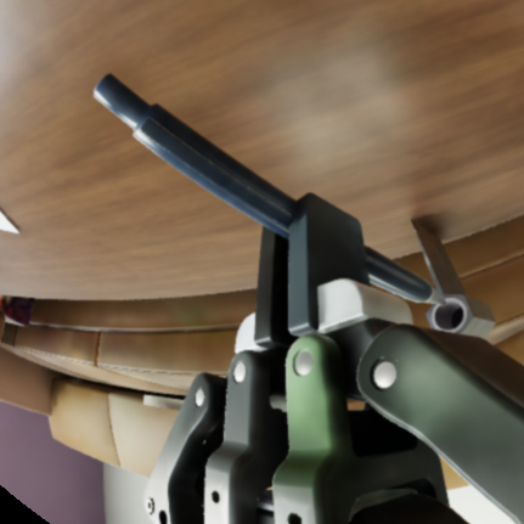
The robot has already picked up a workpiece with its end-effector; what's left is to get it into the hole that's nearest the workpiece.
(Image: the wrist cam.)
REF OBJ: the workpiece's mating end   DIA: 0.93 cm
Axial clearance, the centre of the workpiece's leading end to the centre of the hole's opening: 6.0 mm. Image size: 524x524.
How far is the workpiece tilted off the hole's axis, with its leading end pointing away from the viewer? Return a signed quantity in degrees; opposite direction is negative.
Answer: -11

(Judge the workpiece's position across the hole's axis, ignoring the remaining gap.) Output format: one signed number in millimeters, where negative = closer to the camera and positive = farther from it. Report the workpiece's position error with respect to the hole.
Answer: 1.3

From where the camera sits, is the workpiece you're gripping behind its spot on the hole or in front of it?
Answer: Behind

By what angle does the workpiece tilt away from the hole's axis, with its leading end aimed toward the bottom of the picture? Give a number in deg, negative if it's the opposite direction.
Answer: 4

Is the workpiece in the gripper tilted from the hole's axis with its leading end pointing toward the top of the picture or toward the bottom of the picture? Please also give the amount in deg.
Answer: Down, 4°
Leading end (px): [445, 302]
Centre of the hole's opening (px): [448, 315]
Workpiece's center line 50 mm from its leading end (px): [365, 263]
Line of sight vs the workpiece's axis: 34°
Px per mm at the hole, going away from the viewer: 2.2
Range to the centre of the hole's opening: 15.8 cm
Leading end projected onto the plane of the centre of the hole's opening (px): [450, 304]
